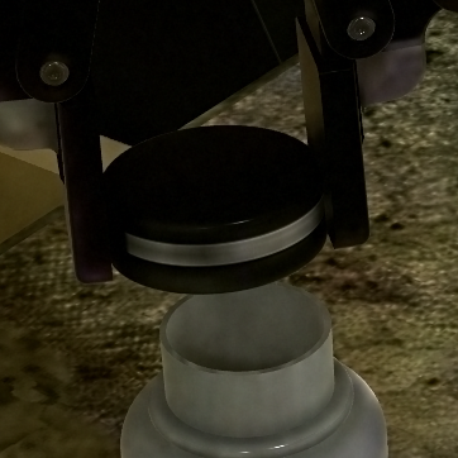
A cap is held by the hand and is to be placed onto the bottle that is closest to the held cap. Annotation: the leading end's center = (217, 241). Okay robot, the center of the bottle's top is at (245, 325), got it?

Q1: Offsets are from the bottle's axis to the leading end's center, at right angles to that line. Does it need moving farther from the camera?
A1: No.
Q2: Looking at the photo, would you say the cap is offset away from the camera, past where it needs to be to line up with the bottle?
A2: Yes
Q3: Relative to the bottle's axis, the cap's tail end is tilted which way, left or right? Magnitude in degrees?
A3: 0.7 deg left
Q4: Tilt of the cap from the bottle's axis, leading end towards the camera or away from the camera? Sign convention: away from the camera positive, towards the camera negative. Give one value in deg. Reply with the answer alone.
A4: -3.8
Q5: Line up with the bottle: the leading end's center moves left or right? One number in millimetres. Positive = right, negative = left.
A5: 3.9
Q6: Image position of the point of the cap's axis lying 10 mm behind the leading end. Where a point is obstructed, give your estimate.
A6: (212, 192)
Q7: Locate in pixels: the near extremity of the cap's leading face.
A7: (220, 295)
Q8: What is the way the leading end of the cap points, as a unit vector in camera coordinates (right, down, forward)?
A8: [0.07, 0.86, 0.51]
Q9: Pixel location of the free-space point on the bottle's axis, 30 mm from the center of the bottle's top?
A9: (234, 184)
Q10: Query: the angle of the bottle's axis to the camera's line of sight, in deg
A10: 56.4
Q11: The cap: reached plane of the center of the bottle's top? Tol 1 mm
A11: no
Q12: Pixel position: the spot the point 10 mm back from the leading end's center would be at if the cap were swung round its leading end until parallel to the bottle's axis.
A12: (213, 194)
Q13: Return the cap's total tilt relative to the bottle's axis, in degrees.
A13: 3.9
